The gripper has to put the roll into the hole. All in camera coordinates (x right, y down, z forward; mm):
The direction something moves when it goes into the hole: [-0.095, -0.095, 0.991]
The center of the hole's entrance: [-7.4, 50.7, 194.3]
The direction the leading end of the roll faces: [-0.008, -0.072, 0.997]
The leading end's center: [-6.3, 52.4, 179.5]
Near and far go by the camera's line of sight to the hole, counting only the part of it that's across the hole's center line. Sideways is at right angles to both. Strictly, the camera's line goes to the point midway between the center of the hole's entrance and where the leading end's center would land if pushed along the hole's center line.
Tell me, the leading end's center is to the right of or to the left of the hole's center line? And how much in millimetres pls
left, 0.3 mm
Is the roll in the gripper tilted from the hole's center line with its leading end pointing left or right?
right
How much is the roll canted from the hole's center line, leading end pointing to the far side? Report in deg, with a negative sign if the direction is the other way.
2
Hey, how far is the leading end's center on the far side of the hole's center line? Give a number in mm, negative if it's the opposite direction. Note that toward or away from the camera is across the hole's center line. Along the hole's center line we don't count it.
0.2
